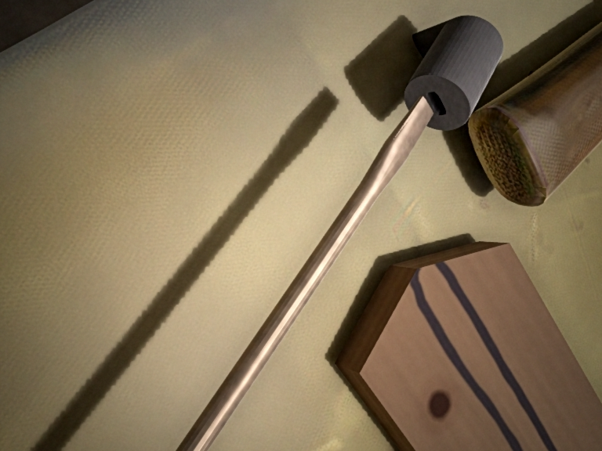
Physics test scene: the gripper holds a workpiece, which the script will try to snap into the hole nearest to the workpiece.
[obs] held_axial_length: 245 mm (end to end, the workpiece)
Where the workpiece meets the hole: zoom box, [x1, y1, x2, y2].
[350, 30, 510, 190]
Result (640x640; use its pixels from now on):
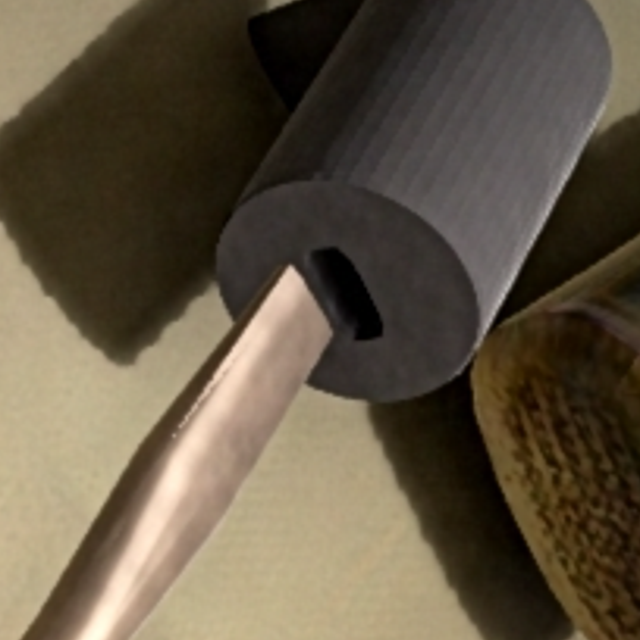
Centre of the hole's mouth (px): (344, 295)
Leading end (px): (306, 299)
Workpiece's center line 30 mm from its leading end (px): (90, 615)
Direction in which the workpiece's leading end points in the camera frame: [0.55, -0.77, 0.33]
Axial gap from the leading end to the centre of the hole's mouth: 9.7 mm
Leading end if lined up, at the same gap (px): (296, 377)
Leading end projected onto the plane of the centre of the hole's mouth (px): (355, 217)

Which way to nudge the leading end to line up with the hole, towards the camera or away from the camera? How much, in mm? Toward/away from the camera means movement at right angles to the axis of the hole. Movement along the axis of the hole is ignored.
Away, 7.2 mm

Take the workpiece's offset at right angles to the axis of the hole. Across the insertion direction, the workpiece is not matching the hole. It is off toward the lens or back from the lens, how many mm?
Toward the lens, 7.2 mm.

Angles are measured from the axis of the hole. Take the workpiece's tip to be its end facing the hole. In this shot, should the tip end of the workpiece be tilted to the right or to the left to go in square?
It should be tilted to the left.

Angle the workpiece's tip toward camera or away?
away

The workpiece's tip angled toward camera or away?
toward
